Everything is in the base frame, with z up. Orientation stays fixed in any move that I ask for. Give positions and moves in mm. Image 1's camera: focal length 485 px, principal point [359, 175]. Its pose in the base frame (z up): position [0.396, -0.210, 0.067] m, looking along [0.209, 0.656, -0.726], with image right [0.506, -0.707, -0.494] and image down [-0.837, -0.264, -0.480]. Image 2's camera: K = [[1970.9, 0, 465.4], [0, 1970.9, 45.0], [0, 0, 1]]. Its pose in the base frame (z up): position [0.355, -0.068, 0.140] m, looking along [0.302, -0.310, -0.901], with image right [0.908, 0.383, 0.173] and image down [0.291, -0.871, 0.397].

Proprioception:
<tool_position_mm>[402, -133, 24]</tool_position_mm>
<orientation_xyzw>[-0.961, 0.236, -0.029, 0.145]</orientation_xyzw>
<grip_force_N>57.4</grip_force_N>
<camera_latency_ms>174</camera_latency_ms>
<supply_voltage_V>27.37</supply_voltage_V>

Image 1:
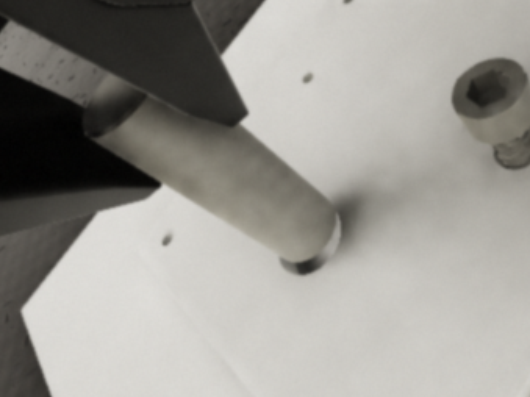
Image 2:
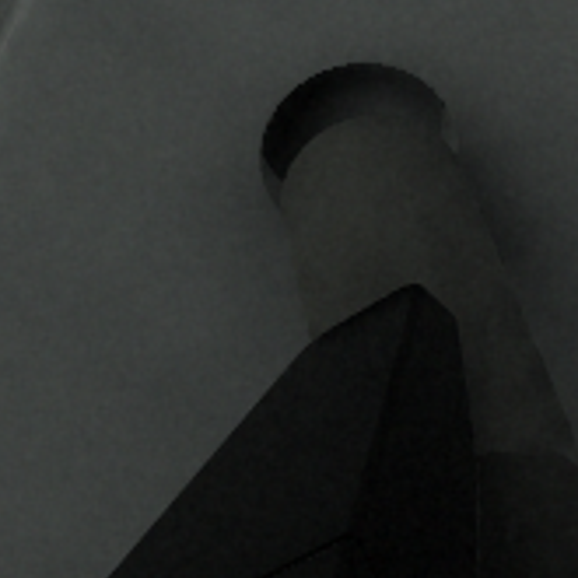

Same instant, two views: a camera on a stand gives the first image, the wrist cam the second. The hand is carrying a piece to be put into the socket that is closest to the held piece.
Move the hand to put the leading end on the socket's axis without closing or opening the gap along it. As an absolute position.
[401, -131, 24]
